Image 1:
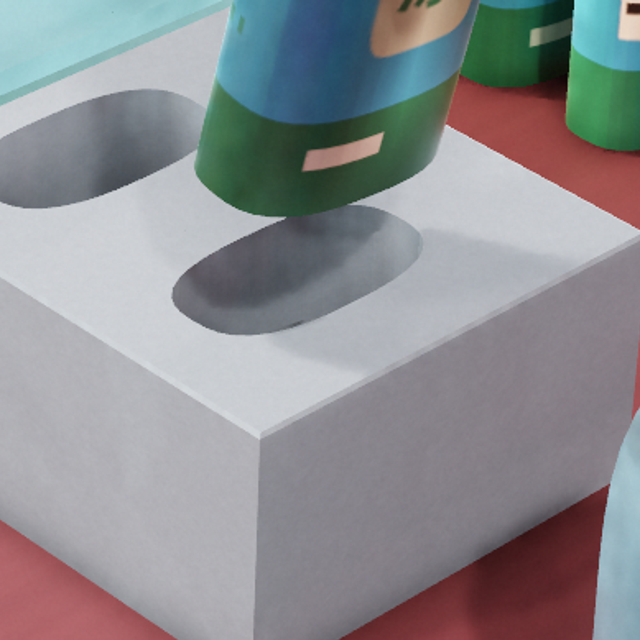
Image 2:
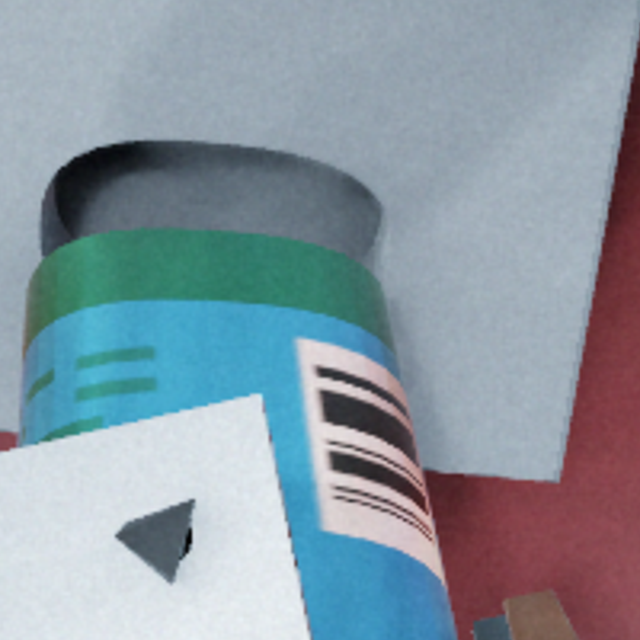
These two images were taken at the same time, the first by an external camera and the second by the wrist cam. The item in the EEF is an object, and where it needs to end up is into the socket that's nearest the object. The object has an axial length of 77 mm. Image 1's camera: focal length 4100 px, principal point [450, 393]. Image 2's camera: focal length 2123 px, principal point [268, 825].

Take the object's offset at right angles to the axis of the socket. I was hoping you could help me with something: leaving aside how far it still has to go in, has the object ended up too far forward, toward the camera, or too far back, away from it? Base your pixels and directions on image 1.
forward
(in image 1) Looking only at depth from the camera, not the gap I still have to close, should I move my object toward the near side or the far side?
Toward the far side.
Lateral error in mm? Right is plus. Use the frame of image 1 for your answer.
2 mm
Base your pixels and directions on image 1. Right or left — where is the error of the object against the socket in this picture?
Right
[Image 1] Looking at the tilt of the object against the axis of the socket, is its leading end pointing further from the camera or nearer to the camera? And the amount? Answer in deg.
further, 3 degrees
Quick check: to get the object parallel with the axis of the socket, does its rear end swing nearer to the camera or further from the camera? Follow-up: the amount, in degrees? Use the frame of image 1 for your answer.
further, 3 degrees
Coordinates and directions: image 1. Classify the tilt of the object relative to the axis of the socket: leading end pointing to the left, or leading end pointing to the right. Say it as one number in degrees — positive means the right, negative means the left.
-10
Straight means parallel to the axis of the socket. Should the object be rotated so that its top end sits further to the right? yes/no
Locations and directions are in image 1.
no
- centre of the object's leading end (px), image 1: [318, 154]
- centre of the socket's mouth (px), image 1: [299, 268]
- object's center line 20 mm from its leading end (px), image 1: [349, 33]
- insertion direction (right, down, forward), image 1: [-0.05, 0.82, 0.57]
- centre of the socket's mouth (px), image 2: [214, 241]
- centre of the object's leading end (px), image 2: [207, 321]
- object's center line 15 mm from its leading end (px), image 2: [213, 393]
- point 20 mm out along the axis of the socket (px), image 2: [209, 297]
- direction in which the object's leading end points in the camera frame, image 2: [-0.06, -0.67, 0.74]
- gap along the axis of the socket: 20 mm
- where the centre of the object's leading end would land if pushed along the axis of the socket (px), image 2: [213, 264]
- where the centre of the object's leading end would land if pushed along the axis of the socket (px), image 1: [313, 276]
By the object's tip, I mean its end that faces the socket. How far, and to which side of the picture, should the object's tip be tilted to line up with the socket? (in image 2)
5° to the right
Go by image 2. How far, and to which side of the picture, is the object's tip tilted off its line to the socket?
5° to the left
